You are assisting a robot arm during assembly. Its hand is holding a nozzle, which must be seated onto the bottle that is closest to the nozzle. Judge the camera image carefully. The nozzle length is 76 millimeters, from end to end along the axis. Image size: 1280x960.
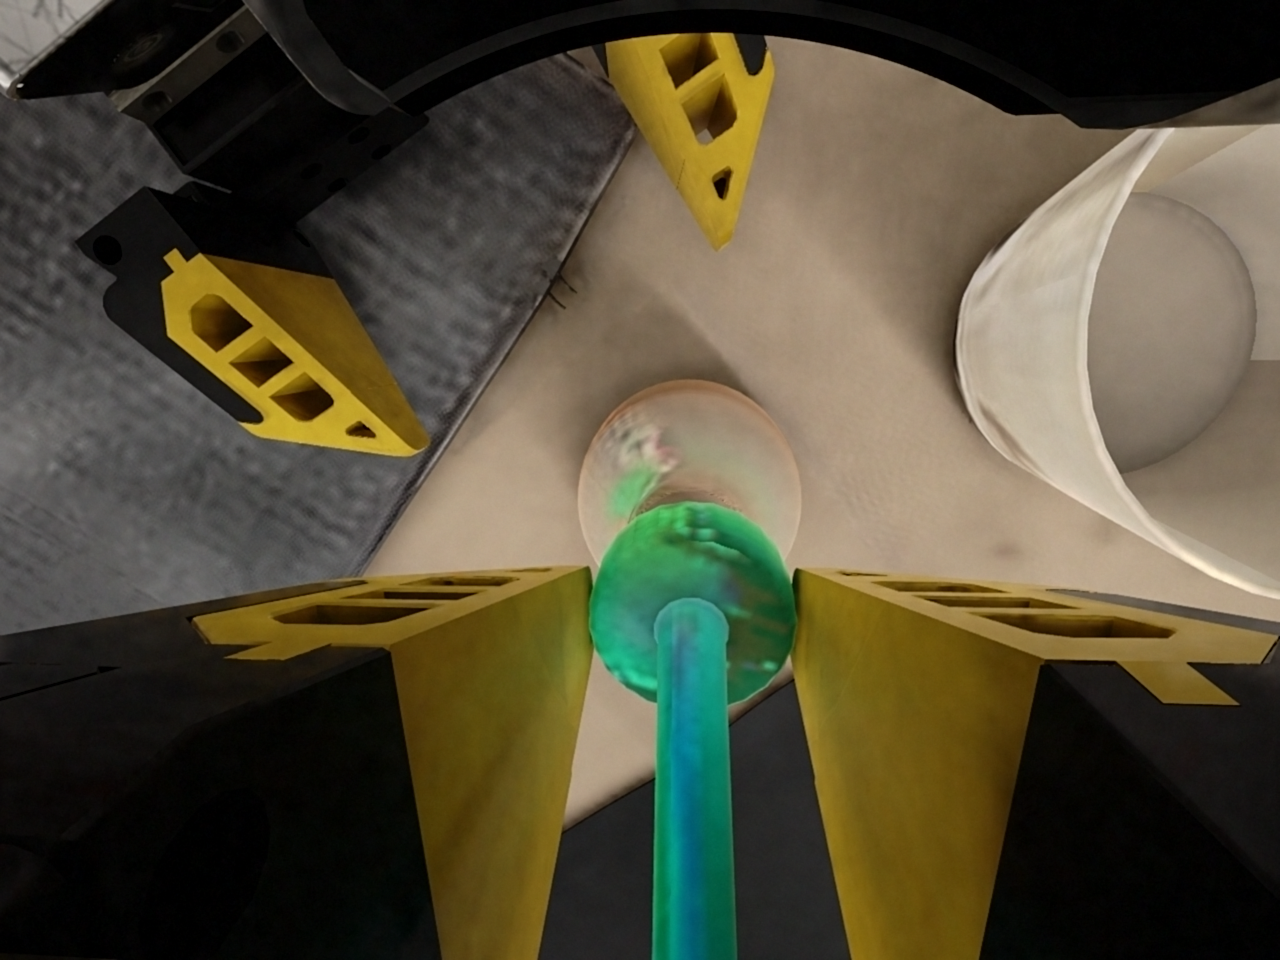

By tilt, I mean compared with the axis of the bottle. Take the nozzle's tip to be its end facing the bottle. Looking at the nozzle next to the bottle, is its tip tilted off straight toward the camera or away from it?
Its tip is tilted off toward the camera.
